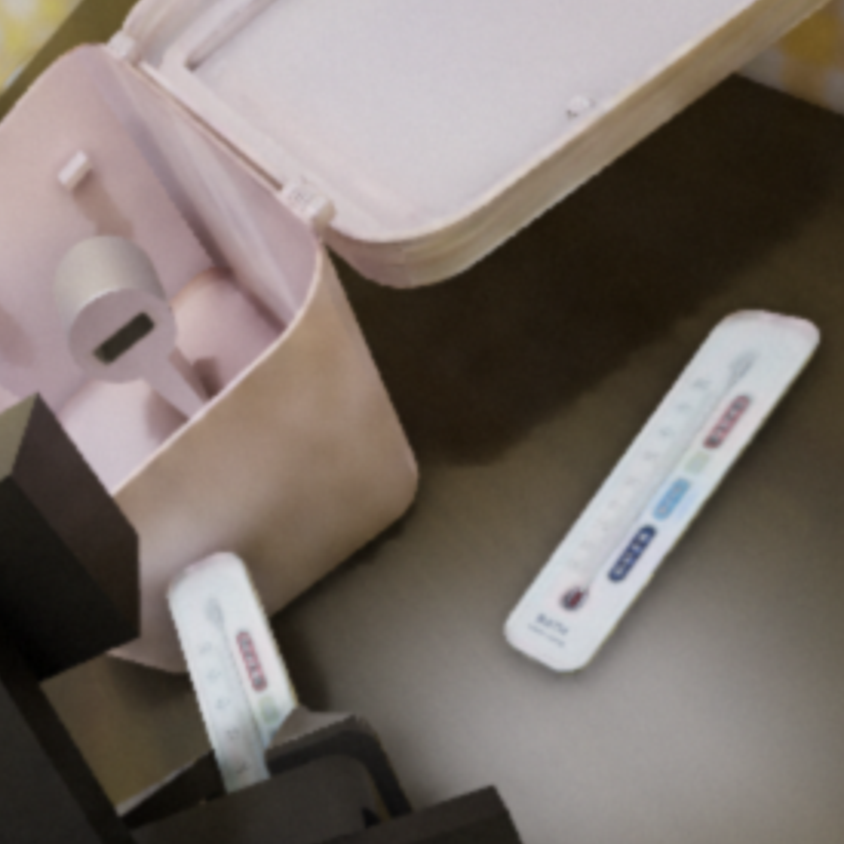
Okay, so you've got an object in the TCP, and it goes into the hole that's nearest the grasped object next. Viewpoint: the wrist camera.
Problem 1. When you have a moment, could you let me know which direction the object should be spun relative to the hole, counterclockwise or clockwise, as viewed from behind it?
Counterclockwise

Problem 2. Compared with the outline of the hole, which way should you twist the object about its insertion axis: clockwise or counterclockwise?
Twist it counterclockwise.

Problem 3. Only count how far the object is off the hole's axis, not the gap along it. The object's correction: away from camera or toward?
Toward the camera.

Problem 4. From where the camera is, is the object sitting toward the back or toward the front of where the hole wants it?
back
